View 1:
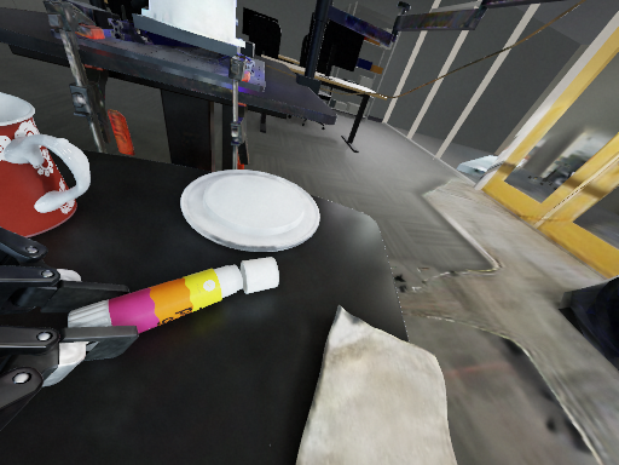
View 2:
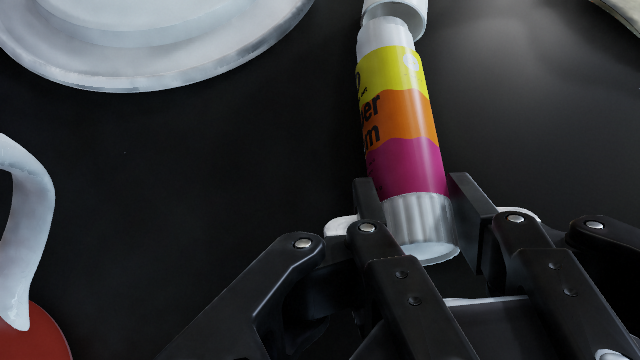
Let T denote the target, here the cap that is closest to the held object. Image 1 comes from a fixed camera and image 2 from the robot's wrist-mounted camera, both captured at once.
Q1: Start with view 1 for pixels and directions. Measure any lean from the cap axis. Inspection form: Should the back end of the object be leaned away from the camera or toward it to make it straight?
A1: The back end should be leaned 10° away from the camera.
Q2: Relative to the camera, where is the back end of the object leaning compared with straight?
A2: Toward the camera
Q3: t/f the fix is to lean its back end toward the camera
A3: false
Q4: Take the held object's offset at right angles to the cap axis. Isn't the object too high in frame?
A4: Yes
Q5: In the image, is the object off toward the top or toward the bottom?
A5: Top
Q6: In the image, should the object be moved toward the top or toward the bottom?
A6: Bottom
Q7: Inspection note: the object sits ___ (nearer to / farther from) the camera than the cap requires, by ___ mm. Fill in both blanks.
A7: Farther from, 4.5 mm
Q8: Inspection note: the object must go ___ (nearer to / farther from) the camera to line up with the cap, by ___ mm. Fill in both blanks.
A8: Nearer to, 4.5 mm
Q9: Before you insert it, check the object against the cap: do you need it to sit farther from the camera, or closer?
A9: Closer
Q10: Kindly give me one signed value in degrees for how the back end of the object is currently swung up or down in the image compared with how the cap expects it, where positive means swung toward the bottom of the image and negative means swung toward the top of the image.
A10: +9°
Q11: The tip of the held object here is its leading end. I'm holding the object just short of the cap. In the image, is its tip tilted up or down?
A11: Up
